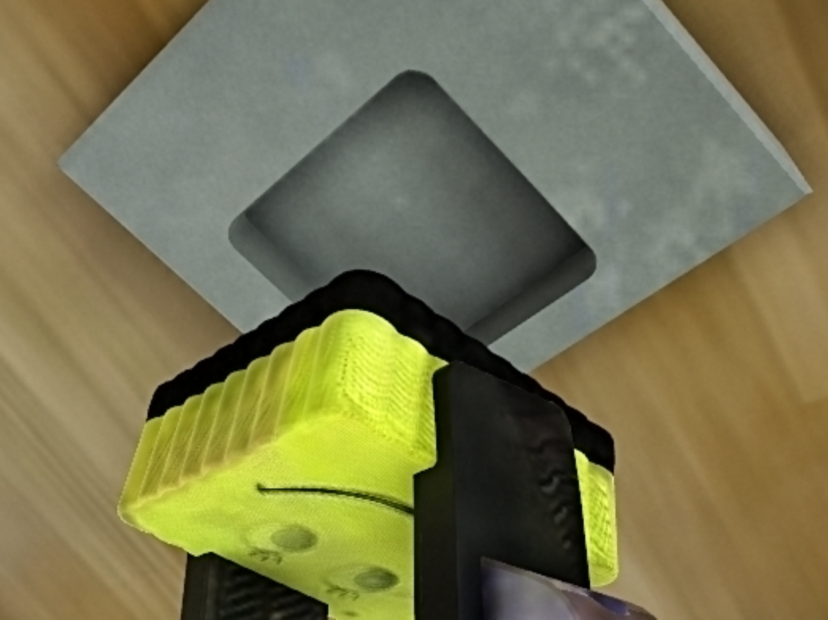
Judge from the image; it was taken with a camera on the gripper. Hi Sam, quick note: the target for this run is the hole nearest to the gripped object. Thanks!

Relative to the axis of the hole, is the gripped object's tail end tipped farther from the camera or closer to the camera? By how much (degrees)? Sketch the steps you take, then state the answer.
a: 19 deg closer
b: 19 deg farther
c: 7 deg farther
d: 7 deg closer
If it were straight, the gripped object would be seen about 40° from end-on
It's seen about 59° from end-on
Its tail end leans 59 - 40 = 19° farther from the camera, so its leading end points closer to the camera
So: b
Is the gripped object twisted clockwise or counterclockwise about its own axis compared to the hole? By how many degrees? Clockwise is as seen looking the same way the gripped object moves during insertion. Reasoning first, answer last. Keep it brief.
Across its leading end, its midline runs from (239, 332) to (493, 486)
Matched to the hole, that would run from (241, 331) to (491, 487)
So it's rolled about 1° counterclockwise
So: Counterclockwise, 1 deg
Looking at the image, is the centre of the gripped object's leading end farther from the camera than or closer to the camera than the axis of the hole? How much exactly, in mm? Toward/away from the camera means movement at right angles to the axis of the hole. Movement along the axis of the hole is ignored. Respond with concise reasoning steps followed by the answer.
Leading end at (376, 415), hole at (407, 248)
Gap along the axis ≈ 52.6 mm
Pushed straight in, it lands at (408, 245)
Its miss has a component of 3.7 px closer to the camera
Scale that way ≈ 4.42 px/mm
Offset = 3.7 / 4.42 = 0.8 mm
So: Closer, 0.8 mm
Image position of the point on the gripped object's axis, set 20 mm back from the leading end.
(357, 544)
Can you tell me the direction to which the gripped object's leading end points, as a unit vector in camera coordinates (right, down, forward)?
[0.16, -0.74, 0.65]
